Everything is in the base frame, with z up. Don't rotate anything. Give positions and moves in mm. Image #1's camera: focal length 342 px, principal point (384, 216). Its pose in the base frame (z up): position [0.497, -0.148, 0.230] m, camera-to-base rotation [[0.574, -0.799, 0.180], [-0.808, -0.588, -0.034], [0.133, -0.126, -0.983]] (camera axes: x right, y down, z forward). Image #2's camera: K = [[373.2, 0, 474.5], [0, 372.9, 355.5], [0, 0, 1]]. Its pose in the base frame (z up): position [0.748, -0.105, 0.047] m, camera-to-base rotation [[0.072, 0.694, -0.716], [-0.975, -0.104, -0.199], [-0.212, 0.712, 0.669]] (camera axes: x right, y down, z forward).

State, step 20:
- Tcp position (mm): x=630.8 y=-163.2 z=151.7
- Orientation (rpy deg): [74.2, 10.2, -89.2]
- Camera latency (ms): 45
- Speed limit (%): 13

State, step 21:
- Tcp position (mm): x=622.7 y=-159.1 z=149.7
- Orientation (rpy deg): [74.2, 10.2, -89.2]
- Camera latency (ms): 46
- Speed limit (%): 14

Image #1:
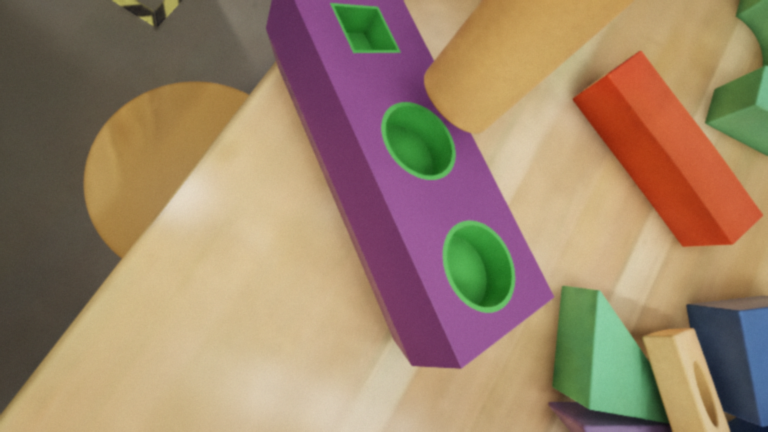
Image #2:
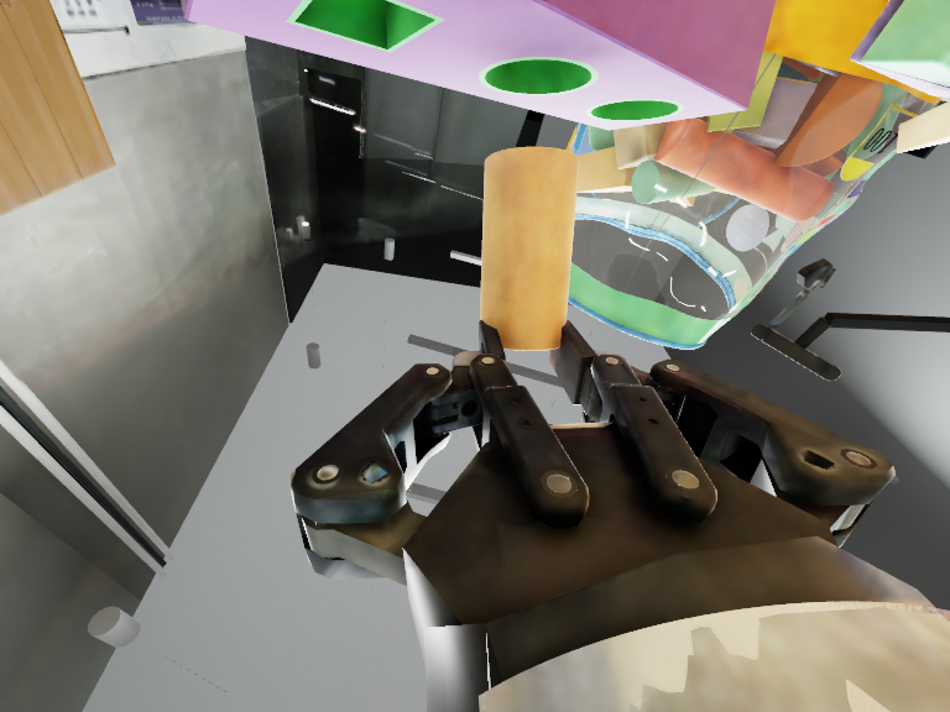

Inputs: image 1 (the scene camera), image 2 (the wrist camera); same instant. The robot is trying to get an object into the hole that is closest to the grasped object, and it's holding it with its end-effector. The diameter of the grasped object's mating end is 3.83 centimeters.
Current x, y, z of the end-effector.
x=622.7 y=-159.1 z=149.7
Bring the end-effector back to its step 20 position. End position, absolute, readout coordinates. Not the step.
x=630.8 y=-163.2 z=151.7
